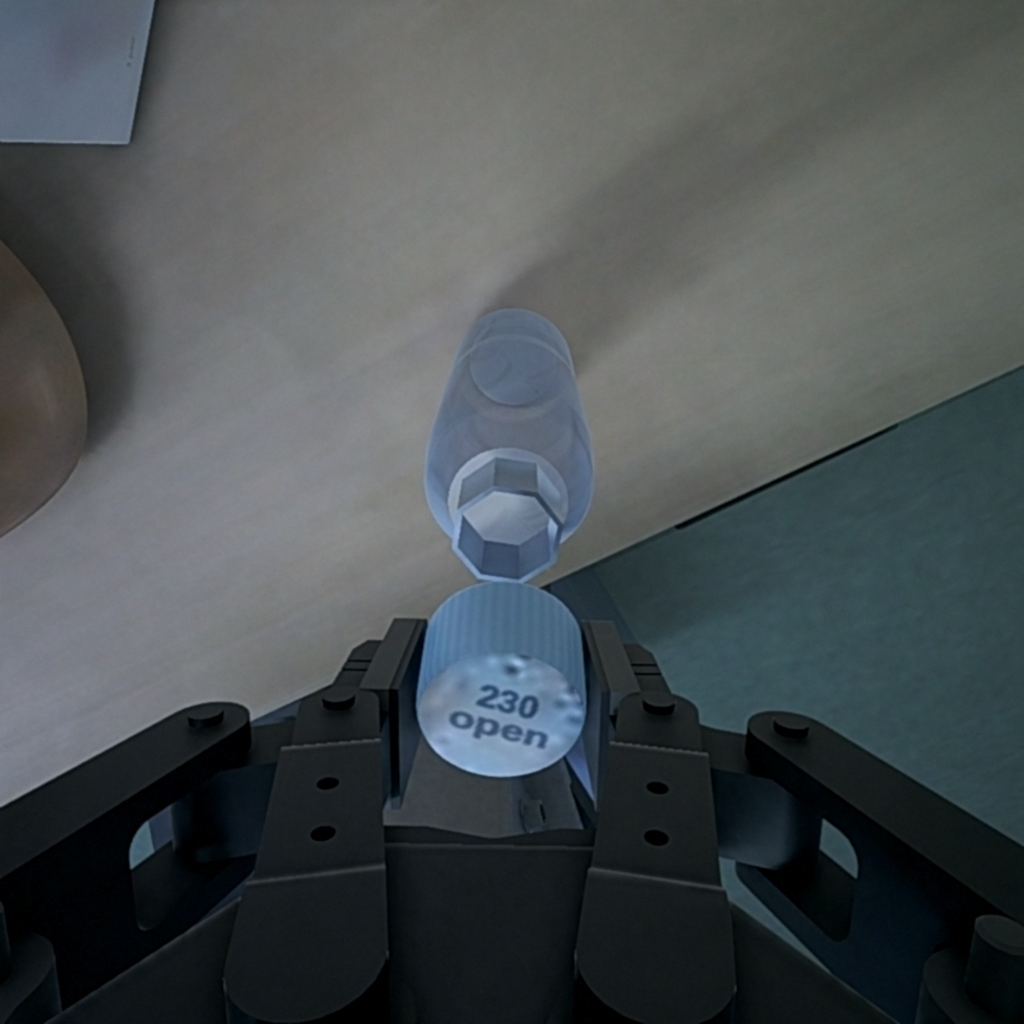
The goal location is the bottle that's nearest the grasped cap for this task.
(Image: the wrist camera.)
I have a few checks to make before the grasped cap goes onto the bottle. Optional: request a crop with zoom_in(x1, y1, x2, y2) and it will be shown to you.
zoom_in(270, 370, 650, 750)
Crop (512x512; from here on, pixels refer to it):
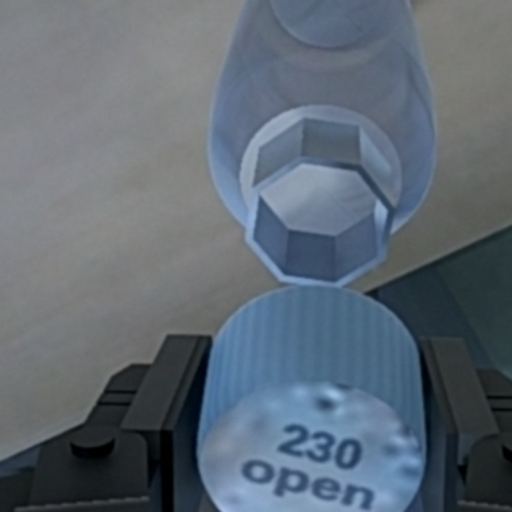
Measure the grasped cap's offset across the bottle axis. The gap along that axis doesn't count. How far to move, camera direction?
9.6 mm toward the camera.
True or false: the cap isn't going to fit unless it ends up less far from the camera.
True
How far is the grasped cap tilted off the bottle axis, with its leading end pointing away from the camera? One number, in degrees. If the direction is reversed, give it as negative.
-1
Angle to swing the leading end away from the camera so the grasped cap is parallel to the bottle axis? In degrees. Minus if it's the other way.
1
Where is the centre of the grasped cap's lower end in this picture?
(314, 369)
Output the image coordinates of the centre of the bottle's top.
(319, 225)
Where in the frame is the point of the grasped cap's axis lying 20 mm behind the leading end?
(311, 457)
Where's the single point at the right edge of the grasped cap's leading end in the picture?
(420, 373)
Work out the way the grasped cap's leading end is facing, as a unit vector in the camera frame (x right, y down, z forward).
[0.01, -0.46, 0.89]
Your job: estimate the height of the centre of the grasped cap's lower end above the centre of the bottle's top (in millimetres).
31.3 mm
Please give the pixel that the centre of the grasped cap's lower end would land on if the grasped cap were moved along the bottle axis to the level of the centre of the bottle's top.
(318, 269)
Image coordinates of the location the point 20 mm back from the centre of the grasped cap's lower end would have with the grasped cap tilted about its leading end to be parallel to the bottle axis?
(311, 454)
